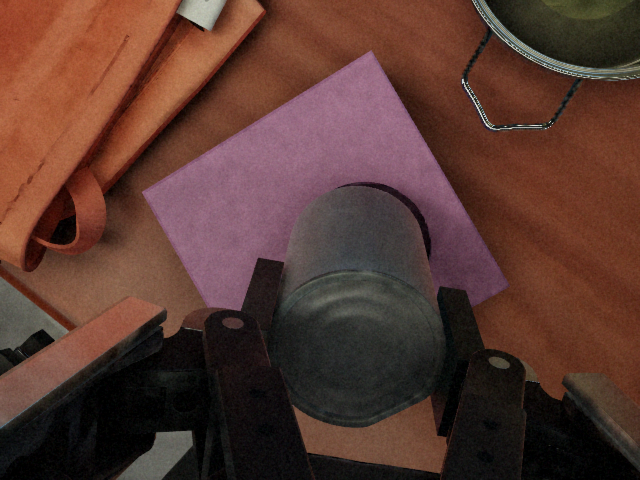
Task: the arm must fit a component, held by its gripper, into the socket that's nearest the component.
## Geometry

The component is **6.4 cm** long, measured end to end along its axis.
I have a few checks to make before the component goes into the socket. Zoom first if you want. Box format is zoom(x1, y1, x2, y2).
zoom(210, 140, 470, 400)
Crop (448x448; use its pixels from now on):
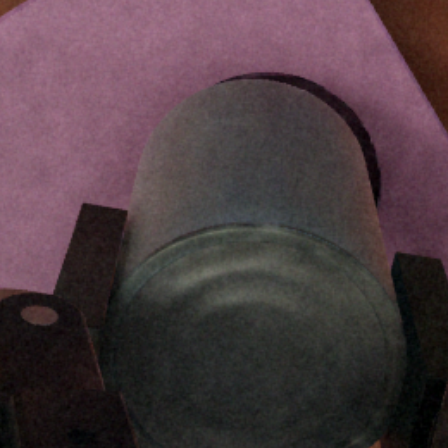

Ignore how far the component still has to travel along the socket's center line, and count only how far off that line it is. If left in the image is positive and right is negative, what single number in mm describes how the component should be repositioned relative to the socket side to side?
-2 mm

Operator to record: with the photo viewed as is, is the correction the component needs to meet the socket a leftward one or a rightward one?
Rightward

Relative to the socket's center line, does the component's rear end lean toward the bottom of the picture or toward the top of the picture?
down

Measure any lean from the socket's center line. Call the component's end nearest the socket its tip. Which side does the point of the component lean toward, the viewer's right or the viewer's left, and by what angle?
The viewer's left, 4°

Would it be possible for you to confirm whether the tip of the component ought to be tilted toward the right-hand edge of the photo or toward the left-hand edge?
It ought to be tilted toward the right-hand edge.

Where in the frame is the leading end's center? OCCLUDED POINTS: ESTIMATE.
(251, 187)

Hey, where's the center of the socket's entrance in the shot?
(265, 186)

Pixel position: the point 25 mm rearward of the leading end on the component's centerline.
(251, 246)

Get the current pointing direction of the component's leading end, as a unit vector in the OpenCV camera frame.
[0.05, -0.38, 0.92]

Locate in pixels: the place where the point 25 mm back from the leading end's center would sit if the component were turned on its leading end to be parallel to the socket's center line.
(240, 195)

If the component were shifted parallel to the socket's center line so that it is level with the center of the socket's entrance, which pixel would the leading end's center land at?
(254, 185)
